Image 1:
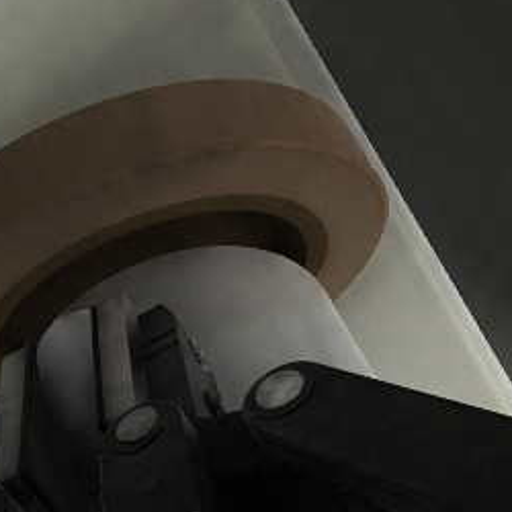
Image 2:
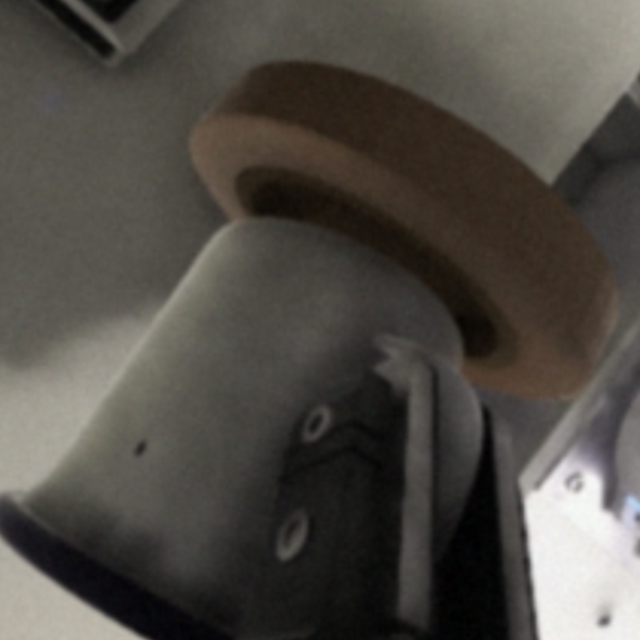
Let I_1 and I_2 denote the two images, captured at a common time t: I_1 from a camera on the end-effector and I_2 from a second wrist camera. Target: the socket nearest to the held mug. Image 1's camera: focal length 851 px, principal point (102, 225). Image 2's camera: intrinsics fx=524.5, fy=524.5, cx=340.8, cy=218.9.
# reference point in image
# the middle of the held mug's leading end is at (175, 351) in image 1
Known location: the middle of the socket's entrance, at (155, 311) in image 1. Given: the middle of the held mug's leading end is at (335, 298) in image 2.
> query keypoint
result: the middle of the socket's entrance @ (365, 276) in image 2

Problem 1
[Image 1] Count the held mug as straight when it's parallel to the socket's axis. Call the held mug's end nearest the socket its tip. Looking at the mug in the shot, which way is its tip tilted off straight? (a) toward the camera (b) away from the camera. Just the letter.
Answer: b
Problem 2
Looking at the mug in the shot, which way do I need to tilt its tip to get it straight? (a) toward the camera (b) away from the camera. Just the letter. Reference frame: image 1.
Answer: a
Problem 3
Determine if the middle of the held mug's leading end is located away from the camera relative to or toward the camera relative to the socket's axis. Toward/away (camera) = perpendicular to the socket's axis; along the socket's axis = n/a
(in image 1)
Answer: Away
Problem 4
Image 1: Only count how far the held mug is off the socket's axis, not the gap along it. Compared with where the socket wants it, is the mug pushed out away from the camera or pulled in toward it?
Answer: Pushed out
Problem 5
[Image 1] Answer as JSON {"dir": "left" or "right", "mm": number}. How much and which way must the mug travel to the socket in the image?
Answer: {"dir": "left", "mm": 1}
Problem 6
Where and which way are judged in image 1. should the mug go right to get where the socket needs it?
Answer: no
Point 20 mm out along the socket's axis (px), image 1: (183, 381)
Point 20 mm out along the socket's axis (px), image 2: (327, 333)
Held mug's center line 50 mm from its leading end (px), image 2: (254, 462)
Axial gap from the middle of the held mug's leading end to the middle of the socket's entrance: 9 mm
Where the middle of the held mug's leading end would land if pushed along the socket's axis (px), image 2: (351, 275)
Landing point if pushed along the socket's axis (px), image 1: (163, 322)
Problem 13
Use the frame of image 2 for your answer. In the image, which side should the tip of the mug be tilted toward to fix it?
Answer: Right
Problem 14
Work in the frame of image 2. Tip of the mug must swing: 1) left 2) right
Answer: 2
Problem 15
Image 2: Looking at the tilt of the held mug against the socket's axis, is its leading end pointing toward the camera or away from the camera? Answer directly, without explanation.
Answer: Away
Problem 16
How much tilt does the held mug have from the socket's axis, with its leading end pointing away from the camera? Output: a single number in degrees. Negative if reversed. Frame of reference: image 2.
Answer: 11
